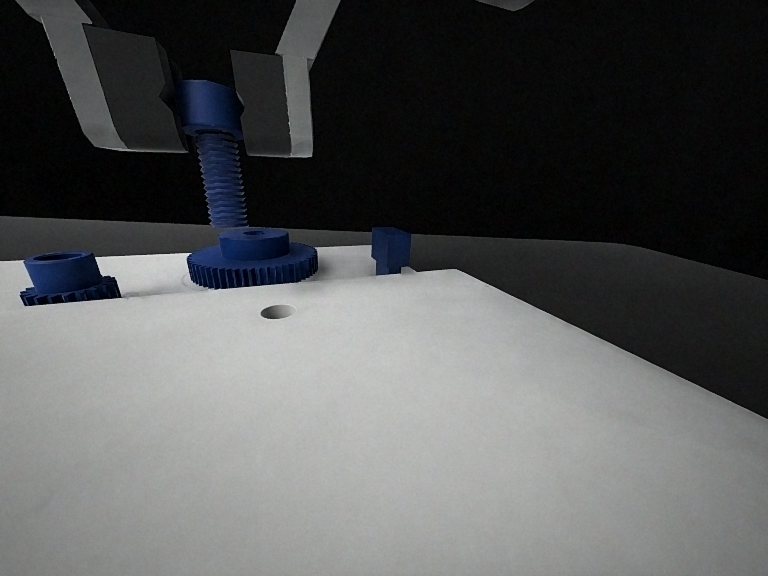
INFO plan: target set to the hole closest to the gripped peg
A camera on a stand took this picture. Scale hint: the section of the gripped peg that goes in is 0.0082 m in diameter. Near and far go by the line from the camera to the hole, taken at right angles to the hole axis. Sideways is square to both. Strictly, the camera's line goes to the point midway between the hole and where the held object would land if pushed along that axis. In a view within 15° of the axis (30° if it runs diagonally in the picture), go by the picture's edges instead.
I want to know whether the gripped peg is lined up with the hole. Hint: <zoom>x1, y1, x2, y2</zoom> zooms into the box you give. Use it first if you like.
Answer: <zoom>60, 50, 370, 360</zoom>
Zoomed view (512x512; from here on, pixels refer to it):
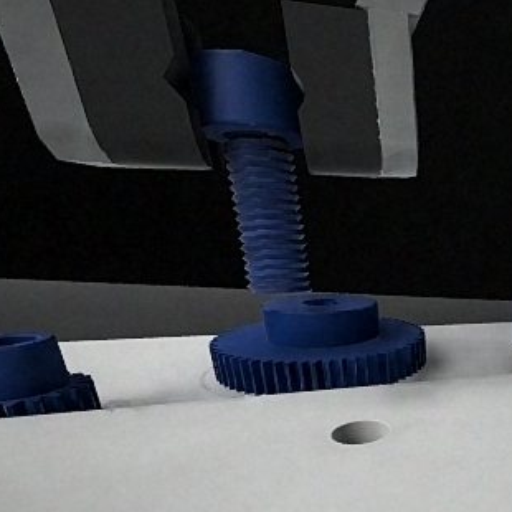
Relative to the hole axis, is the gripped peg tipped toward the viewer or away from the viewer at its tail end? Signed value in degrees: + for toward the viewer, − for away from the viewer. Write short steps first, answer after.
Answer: Bottom at (281, 292)
20 mm back along its center line: (257, 141)
If it were straight, that would be at (257, 138)
The difference has a component of 2.9 px away from the viewer
At about 1.11 px/mm, that's 2.9 / 1.11 = 2.6 mm
Its tail end leans asin(2.6 / 20) = 7° that way, so its bottom points toward the viewer
=> -7
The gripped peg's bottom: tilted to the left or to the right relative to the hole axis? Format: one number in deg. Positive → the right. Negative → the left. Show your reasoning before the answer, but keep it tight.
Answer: Bottom at (281, 292)
20 mm back along its center line: (257, 141)
If it were straight, that would be at (257, 138)
The difference has a component of 1.5 px to the left
At about 8.7 px/mm, that's 1.5 / 8.7 = 0.2 mm
Its tail end leans asin(0.2 / 20) = 1° that way, so its bottom points to the right
=> 1
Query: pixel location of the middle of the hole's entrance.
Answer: (361, 431)
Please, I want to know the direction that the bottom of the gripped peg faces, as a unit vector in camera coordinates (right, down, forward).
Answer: [0.02, 0.97, 0.25]
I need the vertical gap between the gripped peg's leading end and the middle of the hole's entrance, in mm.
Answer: 22.8 mm
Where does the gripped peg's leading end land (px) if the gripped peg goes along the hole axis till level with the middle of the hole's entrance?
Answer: (303, 432)
